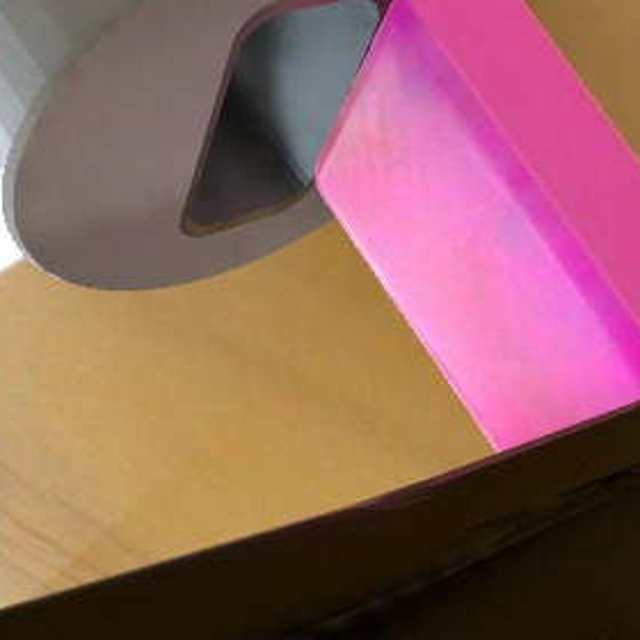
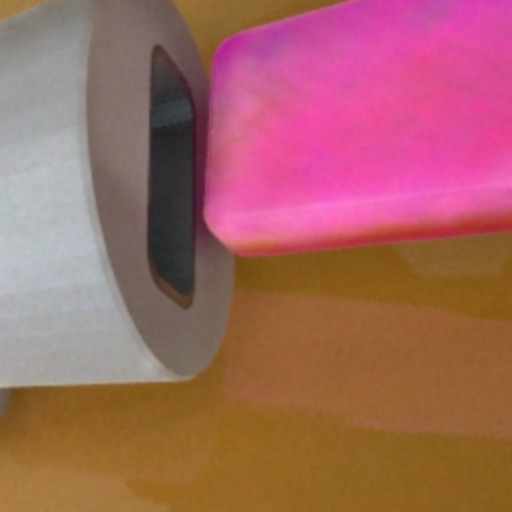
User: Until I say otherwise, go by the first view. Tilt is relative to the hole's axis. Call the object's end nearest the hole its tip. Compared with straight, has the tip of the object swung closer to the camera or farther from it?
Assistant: closer
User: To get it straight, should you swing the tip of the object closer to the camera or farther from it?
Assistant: farther
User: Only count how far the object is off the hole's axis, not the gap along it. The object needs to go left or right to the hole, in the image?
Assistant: Left
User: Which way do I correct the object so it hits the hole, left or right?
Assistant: left
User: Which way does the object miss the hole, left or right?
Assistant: right
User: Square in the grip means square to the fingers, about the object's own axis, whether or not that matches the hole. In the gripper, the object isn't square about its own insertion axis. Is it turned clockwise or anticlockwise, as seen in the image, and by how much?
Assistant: anticlockwise, 9°
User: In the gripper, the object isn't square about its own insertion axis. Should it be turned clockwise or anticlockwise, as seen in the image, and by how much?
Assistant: clockwise, 9°
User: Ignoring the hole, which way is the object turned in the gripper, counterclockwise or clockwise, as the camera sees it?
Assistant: It's turned counterclockwise in the gripper.
